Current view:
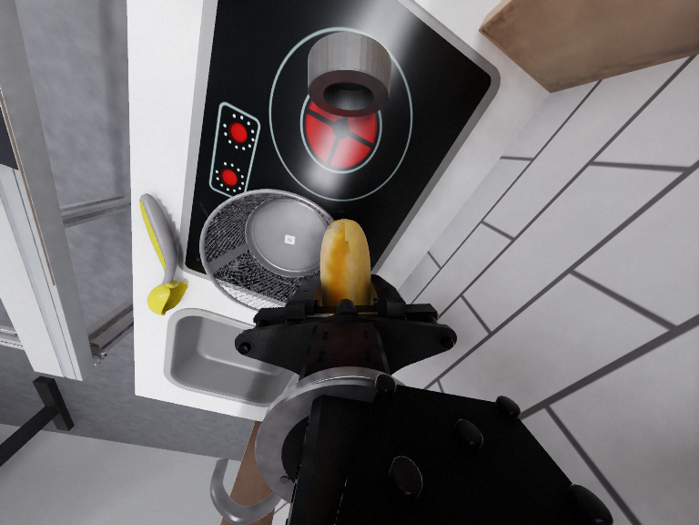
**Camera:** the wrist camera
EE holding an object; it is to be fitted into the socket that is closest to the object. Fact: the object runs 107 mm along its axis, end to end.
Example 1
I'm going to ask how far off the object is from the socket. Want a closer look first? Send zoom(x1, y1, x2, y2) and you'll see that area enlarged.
zoom(200, 70, 560, 430)
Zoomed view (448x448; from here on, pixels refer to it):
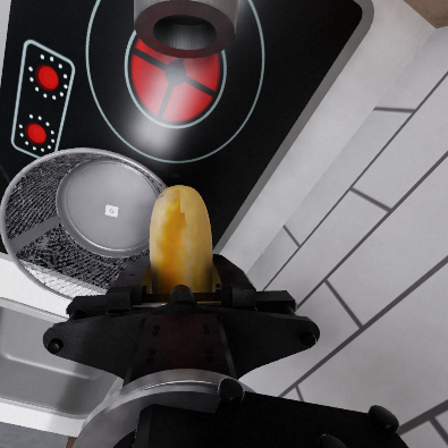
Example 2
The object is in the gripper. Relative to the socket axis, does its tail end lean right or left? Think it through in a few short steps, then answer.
Leading end at (178, 185)
50 mm back along its center line: (181, 271)
If it were straight, that would be at (175, 271)
The difference has a component of 6.6 px right
At about 1.69 px/mm, that's 6.6 / 1.69 = 3.9 mm
Its tail end leans asin(3.9 / 50) = 4° that way, so its leading end points left
Final answer: Right
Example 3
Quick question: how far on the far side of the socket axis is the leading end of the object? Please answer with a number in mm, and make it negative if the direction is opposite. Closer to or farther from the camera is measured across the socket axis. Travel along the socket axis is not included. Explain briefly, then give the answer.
Leading end at (178, 185), socket at (184, 34)
Gap along the axis ≈ 68.4 mm
Pushed straight in, it lands at (185, 43)
Its miss has a component of 9.3 px to the far side
Scale that way ≈ 1.17 px/mm
Offset = 9.3 / 1.17 = 7.9 mm
Final answer: 7.9
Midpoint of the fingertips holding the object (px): (182, 272)
